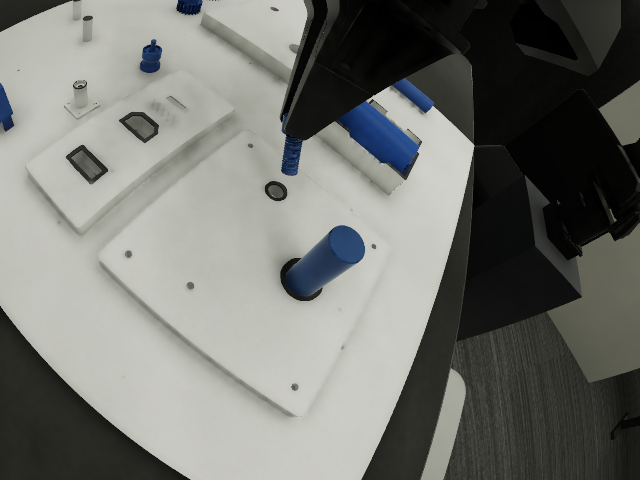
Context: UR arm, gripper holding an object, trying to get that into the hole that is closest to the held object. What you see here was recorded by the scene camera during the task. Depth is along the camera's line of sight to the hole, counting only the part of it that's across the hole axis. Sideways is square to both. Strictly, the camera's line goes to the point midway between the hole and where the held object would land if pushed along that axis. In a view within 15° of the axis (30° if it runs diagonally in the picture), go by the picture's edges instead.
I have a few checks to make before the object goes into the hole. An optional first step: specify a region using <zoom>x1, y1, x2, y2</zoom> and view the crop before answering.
<zoom>240, 120, 340, 220</zoom>
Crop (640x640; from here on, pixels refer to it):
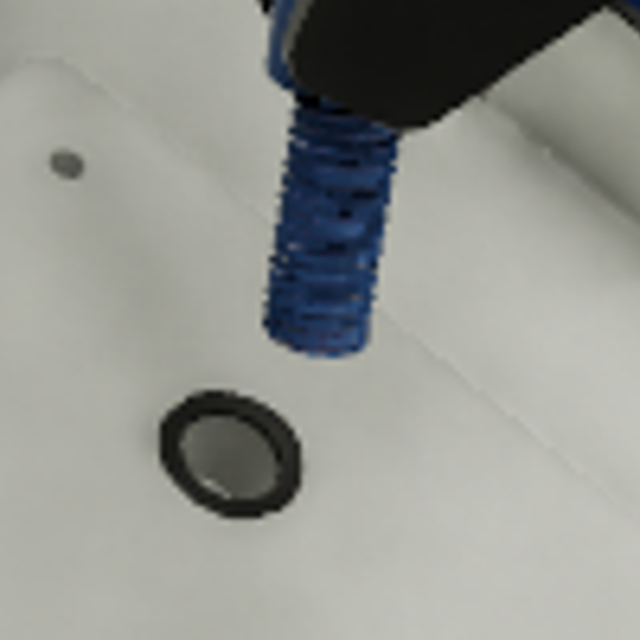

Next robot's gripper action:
Swing the object's upper end 21.6° right and 19.0° to the near side, pivoting on its leading end. Then guide it straight in.
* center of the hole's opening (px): (232, 454)
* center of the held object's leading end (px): (314, 335)
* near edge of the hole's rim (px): (210, 489)
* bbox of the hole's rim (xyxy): [182, 410, 282, 498]
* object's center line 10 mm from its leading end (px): (332, 214)
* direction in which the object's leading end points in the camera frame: [-0.18, 0.79, 0.59]

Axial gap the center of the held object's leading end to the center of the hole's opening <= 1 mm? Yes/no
no
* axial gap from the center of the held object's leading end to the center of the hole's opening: 18 mm
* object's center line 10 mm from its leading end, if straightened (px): (365, 255)
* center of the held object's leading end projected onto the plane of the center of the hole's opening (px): (234, 460)
